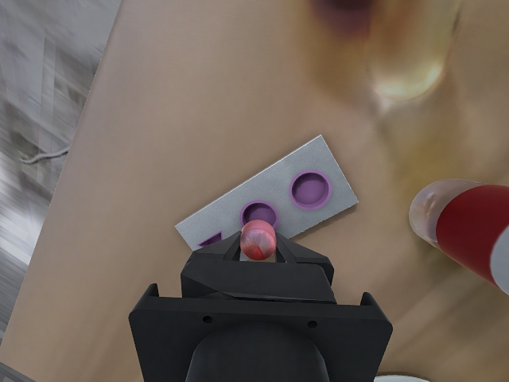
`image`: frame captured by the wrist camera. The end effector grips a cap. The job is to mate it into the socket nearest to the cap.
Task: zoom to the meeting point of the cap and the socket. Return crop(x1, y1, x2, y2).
crop(210, 180, 310, 280)
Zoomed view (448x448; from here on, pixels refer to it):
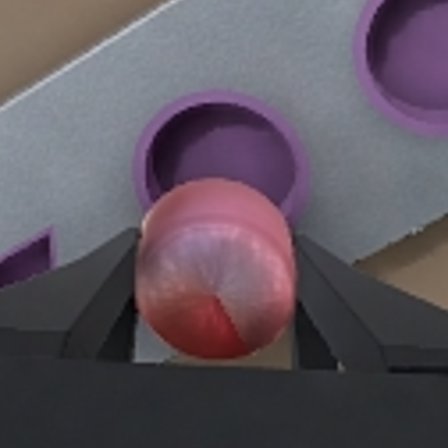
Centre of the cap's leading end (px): x=215, y=248
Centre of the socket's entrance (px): x=220, y=176
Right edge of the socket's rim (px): x=298, y=191
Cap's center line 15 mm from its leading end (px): x=214, y=289
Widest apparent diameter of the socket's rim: 156 px
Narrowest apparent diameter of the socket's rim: 143 px
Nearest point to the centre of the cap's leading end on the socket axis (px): x=218, y=189
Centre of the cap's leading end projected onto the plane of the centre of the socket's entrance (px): x=217, y=234

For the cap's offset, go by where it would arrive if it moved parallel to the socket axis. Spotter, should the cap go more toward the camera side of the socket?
Yes

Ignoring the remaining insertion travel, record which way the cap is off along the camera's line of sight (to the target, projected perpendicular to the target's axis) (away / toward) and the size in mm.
Away, 13.3 mm
